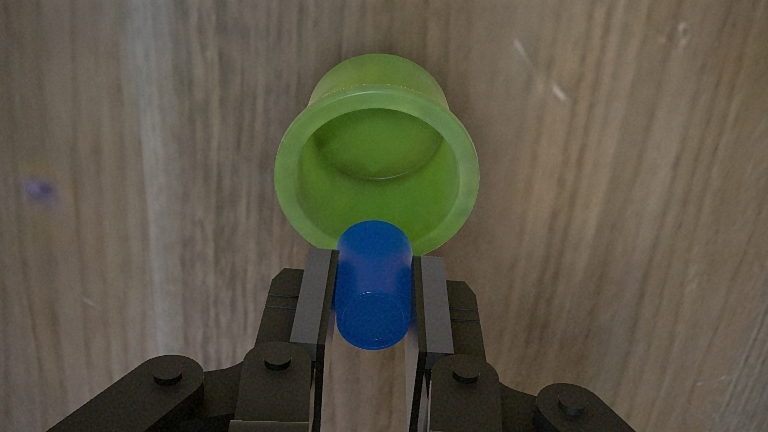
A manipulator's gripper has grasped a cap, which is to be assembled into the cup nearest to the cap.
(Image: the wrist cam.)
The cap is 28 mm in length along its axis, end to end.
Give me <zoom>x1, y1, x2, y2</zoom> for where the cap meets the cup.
<zoom>170, 0, 560, 390</zoom>
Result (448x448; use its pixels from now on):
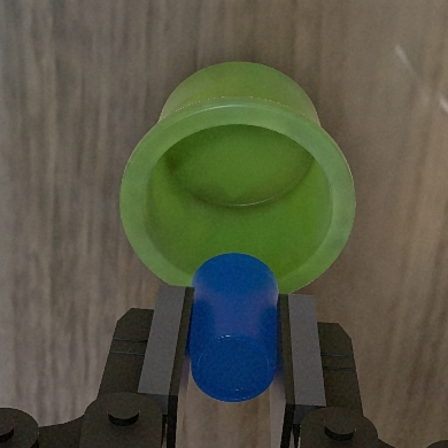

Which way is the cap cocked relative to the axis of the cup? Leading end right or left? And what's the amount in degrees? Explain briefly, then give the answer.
Leading end at [234, 290]
20 mm back along its center line: [233, 345]
If it were straight, that would be at [232, 352]
The difference has a component of 0.8 px right
At about 5.21 px/mm, that's 0.8 / 5.21 = 0.2 mm
Its tail end leans asin(0.2 / 20) = 1° that way, so its leading end points left
Final answer: Left, 1 degree

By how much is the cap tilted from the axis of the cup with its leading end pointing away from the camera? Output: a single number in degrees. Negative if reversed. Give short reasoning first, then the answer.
Leading end at [234, 290]
20 mm back along its center line: [233, 345]
If it were straight, that would be at [232, 352]
The difference has a component of 6.5 px towards the camera
At about 4.01 px/mm, that's 6.5 / 4.01 = 1.6 mm
Its tail end leans asin(1.6 / 20) = 5° that way, so its leading end points away from the camera
Final answer: +5

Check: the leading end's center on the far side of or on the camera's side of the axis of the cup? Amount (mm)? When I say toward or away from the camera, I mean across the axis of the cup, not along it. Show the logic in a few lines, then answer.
Leading end at [234, 290], cup at [237, 210]
Gap along the axis ≈ 17.3 mm
Pushed straight in, it lands at [235, 244]
Its miss has a component of 33.3 px away from the camera
Scale that way ≈ 3.79 px/mm
Offset = 33.3 / 3.79 = 8.8 mm
Final answer: Far side, 8.8 mm
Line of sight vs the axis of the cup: 32 degrees
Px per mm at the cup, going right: 4.6
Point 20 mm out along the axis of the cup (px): [236, 263]
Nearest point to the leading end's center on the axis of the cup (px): [236, 255]
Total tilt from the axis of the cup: 5 degrees
